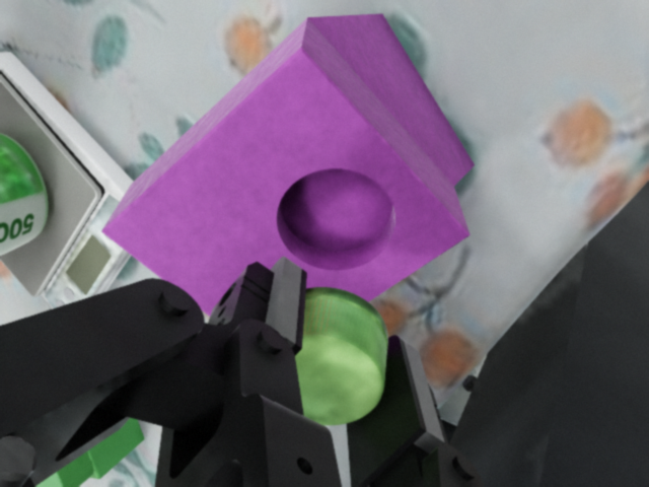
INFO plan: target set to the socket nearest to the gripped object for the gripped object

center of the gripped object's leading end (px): [327, 334]
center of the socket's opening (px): [335, 222]
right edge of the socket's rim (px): [395, 223]
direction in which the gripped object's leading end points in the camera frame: [0.12, -0.54, 0.83]
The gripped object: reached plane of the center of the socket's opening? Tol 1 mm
no
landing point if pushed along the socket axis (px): [330, 259]
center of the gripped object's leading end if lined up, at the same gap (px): [334, 294]
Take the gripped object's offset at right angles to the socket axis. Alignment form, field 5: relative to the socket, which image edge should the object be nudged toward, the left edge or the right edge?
Right edge
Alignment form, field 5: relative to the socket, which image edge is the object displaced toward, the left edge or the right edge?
Left edge
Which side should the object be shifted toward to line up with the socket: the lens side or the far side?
the lens side
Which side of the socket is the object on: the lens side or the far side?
the far side
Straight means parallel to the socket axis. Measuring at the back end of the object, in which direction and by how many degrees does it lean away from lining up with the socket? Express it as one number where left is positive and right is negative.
+6°
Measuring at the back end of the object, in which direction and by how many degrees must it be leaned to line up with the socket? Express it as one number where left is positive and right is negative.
-6°
